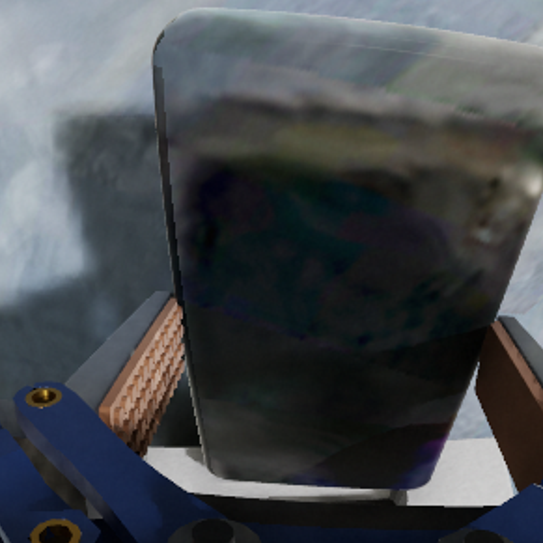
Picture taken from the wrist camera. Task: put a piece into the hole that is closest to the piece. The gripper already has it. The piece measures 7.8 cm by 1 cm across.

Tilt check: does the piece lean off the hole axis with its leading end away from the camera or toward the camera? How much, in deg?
Toward, 4°

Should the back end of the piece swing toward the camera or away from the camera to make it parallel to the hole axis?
Toward

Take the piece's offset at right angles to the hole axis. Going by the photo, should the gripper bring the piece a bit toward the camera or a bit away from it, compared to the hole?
A bit toward the camera, 6 mm.

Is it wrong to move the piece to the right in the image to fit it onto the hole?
Yes

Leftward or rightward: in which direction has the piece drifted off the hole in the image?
Rightward

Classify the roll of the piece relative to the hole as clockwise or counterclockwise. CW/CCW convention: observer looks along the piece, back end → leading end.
Clockwise

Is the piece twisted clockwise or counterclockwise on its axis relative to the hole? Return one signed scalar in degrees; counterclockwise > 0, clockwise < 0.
-6

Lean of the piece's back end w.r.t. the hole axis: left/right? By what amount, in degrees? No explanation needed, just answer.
0°
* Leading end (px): (317, 477)
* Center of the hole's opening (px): (294, 498)
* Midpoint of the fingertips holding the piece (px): (333, 327)
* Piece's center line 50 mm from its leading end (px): (326, 396)
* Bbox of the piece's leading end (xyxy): [218, 459, 416, 492]
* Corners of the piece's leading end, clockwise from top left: (221, 459), (414, 471), (416, 492), (218, 481)
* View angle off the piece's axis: 28°
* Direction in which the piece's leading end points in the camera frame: [-0.15, 0.70, 0.70]
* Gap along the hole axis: 6 mm
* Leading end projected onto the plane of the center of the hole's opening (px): (317, 483)
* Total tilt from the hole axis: 4°
